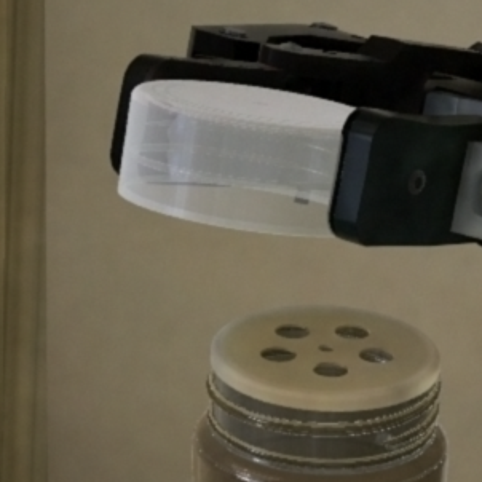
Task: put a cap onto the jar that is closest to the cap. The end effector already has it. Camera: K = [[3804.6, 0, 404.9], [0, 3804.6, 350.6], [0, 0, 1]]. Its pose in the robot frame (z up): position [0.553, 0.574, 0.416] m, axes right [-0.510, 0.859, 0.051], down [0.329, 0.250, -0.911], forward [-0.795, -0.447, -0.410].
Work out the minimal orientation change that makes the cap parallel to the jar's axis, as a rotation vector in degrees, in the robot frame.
[-2, 14, 0]
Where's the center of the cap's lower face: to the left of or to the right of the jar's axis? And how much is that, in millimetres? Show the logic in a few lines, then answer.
Bottom at (244, 208), jar at (325, 347)
Gap along the axis ≈ 22.3 mm
Pushed straight on, it lands at (240, 327)
Its miss has a component of 86.1 px left
Scale that way ≈ 5.81 px/mm
Offset = 86.1 / 5.81 = 14.8 mm
=> left, 14.8 mm
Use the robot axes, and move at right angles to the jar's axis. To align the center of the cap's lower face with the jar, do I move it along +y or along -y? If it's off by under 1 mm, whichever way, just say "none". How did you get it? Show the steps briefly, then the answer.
Move right ≈ 14.8 mm, along [-0.52, 0.85, 0.00]
Move to the far side ≈ -6.8 mm, along [-0.85, -0.52, 0.00]
y: 14.8 × 0.85 + -6.8 × -0.52 = 16.1 mm
=> +y
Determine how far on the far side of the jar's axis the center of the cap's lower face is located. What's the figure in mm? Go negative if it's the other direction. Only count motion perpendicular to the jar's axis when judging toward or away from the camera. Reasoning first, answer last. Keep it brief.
Bottom at (244, 208), jar at (325, 347)
Gap along the axis ≈ 22.3 mm
Pushed straight on, it lands at (240, 327)
Its miss has a component of 16.2 px to the far side
Scale that way ≈ 2.37 px/mm
Offset = 16.2 / 2.37 = 6.8 mm
=> 6.8
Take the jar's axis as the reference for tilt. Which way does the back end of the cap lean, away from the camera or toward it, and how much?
Away from the camera, 13 degrees.
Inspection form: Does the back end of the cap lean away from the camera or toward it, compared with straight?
The back end leans 13° away from the camera.
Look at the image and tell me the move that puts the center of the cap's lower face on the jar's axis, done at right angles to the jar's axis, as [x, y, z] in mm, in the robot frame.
[-1.9, 16.2, 0.0]
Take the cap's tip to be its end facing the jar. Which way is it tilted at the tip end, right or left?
left
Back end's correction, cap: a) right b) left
b
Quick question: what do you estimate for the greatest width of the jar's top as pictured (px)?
228 px
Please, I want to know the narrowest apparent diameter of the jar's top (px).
93 px
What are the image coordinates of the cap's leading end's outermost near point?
(245, 230)
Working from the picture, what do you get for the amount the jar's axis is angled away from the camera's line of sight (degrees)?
66 deg
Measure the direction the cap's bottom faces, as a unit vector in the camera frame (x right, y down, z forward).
[-0.15, 0.97, 0.20]
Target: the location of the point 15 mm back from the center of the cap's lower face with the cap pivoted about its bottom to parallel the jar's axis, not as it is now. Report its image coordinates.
(247, 126)
